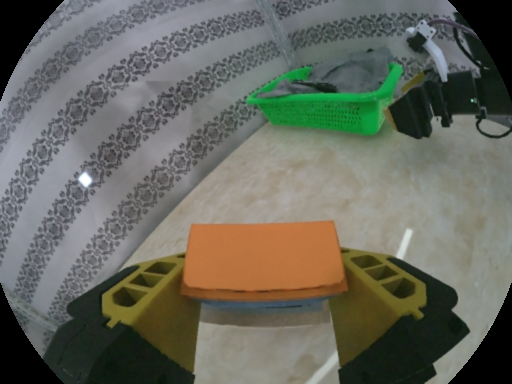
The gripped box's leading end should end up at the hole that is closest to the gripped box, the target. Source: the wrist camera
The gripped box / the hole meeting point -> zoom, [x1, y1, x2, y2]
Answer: [160, 150, 370, 360]
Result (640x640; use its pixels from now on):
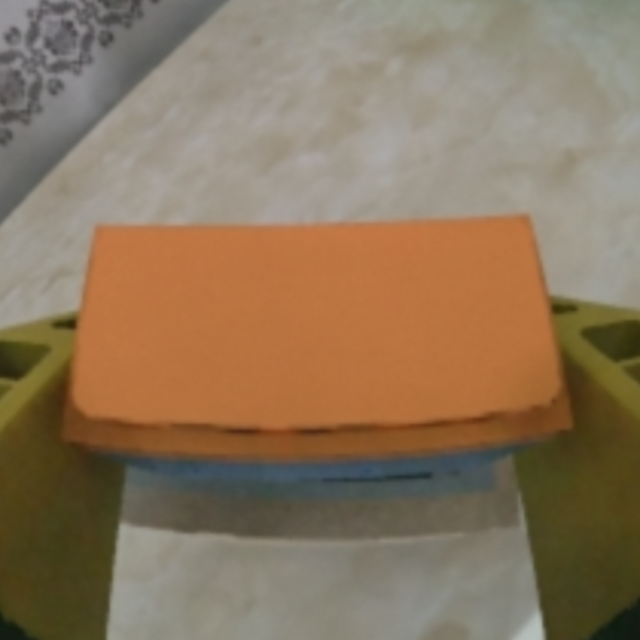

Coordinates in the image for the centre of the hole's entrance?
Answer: x=301, y=400

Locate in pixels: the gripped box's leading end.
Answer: x=315, y=404

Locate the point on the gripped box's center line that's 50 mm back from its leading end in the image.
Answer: x=315, y=326

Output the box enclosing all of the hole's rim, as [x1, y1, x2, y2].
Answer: [139, 317, 460, 475]

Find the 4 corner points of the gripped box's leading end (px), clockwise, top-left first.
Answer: x=167, y=331, x=460, y=324, x=477, y=467, x=156, y=474

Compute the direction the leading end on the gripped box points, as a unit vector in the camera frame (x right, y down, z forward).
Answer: [0.04, 0.63, 0.78]

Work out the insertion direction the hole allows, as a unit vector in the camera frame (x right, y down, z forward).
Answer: [0.04, 0.62, 0.78]

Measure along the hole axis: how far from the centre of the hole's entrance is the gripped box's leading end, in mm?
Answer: Unclear when looking along the axis: about 6 to 20 mm. A look from the side would help.

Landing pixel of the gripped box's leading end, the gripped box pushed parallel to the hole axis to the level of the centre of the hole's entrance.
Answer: x=315, y=410

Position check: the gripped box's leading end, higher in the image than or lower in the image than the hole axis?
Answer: Lower

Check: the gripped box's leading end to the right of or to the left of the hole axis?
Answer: Right

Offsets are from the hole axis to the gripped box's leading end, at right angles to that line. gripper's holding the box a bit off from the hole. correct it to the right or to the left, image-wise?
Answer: to the left

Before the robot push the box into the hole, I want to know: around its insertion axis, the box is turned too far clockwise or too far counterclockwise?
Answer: Too far counterclockwise

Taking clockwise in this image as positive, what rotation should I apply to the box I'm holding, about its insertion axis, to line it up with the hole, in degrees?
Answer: +2°
